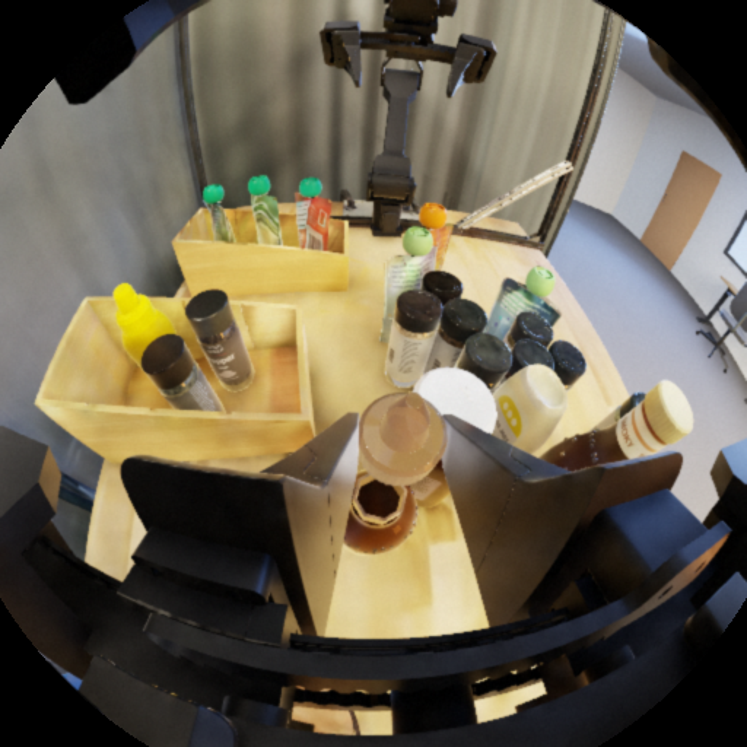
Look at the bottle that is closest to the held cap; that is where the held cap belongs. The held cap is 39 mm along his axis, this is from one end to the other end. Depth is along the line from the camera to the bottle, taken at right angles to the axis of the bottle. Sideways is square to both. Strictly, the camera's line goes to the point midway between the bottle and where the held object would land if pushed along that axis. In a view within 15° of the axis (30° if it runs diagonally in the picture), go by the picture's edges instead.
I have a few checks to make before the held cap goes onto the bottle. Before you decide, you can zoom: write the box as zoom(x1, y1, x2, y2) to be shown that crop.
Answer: zoom(290, 320, 490, 520)
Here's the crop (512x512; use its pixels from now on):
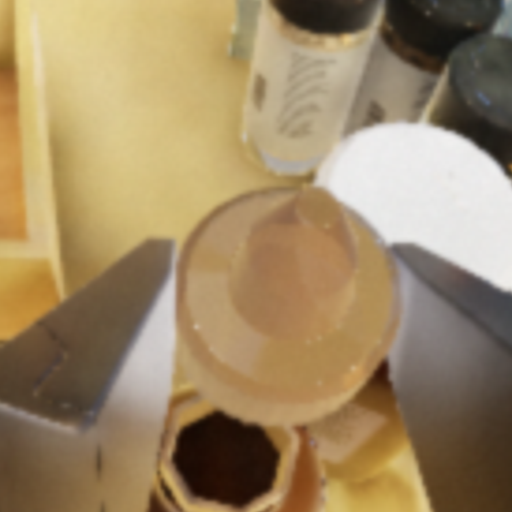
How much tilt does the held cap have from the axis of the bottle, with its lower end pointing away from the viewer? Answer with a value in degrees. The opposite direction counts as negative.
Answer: 5
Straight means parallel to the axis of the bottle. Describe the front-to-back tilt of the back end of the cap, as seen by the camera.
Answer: Leaning toward the camera
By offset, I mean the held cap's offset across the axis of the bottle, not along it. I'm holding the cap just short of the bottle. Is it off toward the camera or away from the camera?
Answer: It's off away from the camera.
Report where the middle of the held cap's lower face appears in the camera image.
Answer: (276, 326)
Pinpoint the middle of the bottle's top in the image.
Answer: (231, 448)
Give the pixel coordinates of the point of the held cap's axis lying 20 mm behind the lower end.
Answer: (294, 275)
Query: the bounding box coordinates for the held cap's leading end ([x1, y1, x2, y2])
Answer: [171, 231, 378, 428]
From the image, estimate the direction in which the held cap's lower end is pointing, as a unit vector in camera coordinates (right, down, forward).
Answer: [-0.03, 0.53, 0.85]
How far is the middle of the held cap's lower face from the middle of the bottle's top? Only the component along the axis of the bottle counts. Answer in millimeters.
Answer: Unclear from nearly end-on: roughly 28 to 43 mm. A look from the side would settle it.
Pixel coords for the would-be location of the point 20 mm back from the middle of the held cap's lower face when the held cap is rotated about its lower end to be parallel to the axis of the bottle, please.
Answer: (299, 265)
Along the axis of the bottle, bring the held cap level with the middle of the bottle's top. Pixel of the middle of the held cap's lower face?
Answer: (251, 389)
